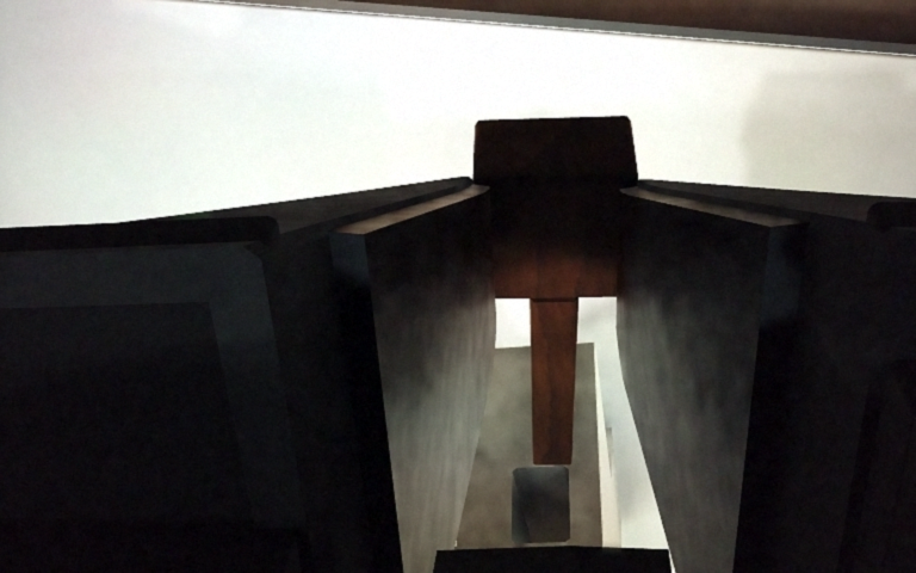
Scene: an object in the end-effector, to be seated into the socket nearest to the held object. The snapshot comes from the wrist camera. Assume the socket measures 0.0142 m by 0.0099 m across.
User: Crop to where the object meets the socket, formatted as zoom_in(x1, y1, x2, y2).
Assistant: zoom_in(410, 173, 810, 573)
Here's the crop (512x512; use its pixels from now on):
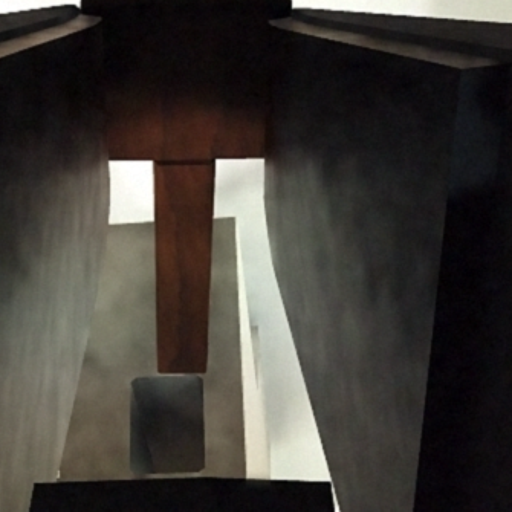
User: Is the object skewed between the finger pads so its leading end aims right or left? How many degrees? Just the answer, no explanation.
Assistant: 0°
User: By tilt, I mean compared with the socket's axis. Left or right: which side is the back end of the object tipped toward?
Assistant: Right
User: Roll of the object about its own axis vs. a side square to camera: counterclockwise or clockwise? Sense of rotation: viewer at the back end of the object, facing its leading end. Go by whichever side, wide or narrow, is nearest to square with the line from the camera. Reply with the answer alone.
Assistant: Counterclockwise
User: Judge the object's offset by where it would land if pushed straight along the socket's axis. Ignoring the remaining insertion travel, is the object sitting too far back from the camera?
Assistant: No.
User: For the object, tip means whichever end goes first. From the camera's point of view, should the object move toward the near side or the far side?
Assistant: Toward the far side.
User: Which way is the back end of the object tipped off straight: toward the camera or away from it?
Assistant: The back end is tipped away from the camera.
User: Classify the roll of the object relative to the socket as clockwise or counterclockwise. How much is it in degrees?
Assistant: Counterclockwise, 1°
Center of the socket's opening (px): [166, 423]
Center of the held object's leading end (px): [181, 356]
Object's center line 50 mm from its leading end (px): [183, 48]
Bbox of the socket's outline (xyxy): [129, 374, 205, 474]
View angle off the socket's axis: 26°
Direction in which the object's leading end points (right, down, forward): [0.06, 0.69, 0.72]
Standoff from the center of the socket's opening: 21.8 mm
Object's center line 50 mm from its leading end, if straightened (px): [126, 90]
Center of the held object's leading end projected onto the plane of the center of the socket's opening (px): [197, 435]
